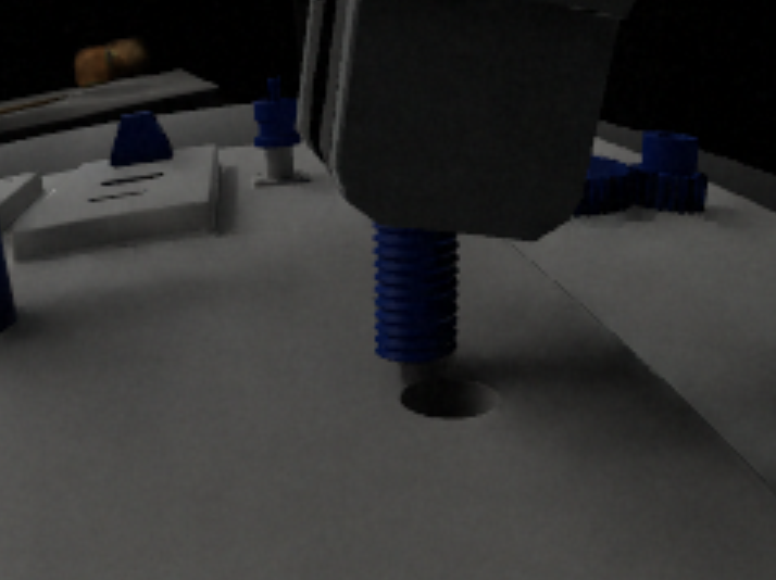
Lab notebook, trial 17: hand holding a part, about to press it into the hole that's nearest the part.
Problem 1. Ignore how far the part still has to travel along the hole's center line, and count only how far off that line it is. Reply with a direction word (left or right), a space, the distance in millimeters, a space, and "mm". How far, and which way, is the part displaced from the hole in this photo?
left 3.2 mm
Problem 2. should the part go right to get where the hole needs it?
yes
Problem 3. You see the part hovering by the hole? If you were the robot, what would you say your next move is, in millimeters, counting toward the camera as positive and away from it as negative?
+6.7 mm
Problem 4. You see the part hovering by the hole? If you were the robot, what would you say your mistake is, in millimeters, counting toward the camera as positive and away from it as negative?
-6.7 mm
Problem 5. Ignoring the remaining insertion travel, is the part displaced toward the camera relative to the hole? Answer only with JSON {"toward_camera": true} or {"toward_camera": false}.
{"toward_camera": false}
